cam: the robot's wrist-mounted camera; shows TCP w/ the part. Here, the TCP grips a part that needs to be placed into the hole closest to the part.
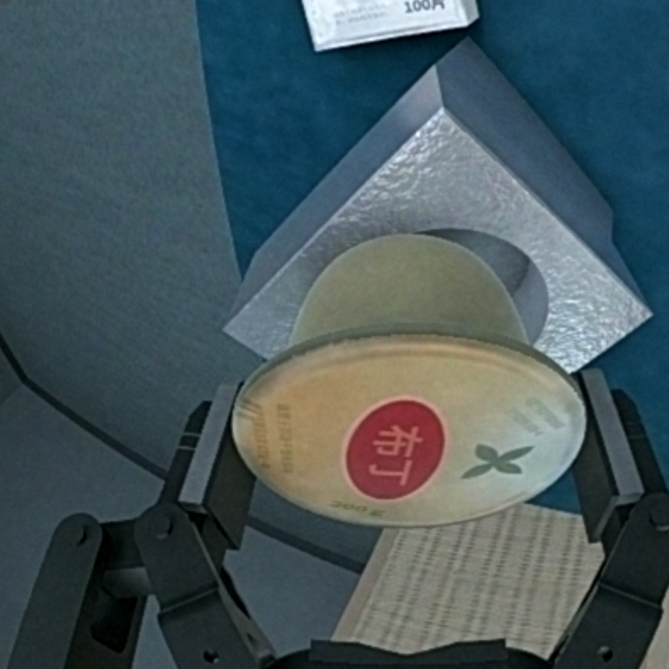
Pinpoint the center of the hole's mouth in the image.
[446, 317]
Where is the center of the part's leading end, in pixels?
[407, 309]
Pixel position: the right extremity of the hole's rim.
[548, 311]
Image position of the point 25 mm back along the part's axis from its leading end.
[408, 374]
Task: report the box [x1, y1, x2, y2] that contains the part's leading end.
[314, 231, 500, 371]
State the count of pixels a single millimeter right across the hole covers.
3.3
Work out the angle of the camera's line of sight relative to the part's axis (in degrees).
41.4
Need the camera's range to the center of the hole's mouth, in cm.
15.8 cm
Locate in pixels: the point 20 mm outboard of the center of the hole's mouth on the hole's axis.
[450, 365]
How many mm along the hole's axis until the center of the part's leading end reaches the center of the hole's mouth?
4.8 mm
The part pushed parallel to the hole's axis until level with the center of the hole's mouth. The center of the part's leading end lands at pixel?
[407, 299]
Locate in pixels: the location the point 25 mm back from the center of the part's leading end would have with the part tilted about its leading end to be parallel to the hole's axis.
[407, 373]
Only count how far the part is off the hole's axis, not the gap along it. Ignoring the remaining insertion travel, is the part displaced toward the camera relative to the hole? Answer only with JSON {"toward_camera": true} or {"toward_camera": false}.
{"toward_camera": true}
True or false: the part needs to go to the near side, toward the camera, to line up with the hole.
False
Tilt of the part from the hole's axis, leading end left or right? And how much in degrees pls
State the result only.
0.7 degrees left
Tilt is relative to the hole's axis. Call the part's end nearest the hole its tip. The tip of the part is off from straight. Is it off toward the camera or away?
toward
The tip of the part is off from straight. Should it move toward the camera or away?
away
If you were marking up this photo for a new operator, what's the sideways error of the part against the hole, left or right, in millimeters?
Left, 11.2 mm
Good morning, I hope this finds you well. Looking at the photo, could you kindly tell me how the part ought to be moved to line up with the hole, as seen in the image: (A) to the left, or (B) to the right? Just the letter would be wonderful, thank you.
B
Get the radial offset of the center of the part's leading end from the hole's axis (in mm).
13.7
